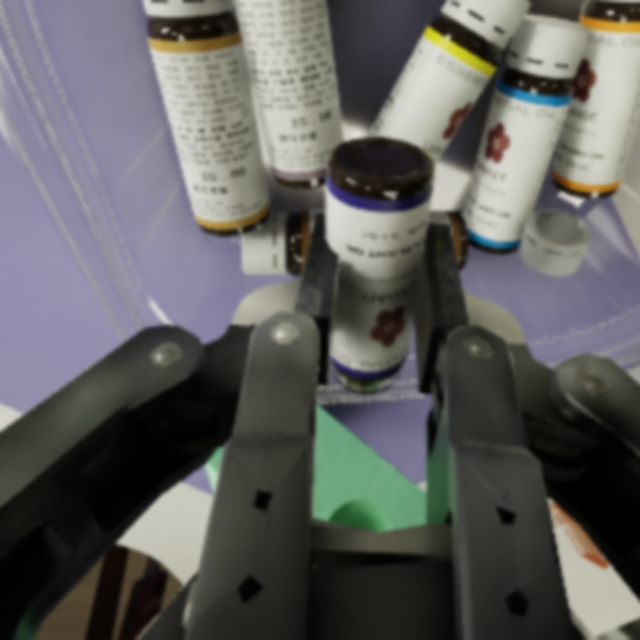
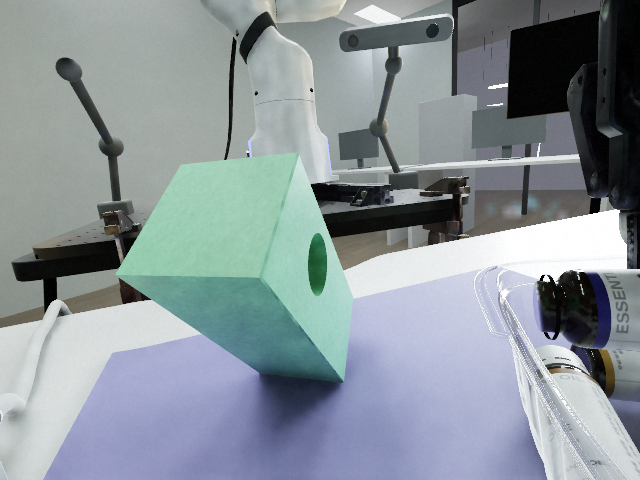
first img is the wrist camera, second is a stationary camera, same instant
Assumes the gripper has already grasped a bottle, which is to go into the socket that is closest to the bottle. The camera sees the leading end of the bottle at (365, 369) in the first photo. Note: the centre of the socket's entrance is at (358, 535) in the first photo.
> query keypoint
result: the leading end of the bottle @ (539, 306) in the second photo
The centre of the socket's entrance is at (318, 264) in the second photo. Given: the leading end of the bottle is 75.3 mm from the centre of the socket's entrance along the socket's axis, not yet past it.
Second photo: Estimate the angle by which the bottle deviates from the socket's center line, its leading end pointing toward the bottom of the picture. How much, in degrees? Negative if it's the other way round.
0.1
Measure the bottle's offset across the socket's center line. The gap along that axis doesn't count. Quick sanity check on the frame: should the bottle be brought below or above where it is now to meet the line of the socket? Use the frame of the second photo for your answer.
Above
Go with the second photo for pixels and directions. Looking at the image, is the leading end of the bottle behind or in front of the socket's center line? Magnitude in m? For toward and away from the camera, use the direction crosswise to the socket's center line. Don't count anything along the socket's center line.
In front, 0.001 m
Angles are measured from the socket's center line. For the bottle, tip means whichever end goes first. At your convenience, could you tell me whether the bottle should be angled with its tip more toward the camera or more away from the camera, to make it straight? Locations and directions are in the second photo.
Toward
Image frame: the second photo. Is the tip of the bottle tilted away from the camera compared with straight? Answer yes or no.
yes
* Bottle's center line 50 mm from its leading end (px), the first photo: (376, 233)
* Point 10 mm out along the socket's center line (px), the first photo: (357, 522)
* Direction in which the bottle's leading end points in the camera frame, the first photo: [-0.07, 0.83, 0.56]
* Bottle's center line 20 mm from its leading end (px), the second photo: (617, 309)
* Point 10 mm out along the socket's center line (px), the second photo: (342, 264)
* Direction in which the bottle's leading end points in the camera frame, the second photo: [-0.93, 0.03, 0.36]
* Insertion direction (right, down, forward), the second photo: [-0.95, 0.02, 0.30]
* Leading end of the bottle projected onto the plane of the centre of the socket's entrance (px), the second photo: (317, 297)
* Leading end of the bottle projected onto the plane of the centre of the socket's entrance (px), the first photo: (368, 499)
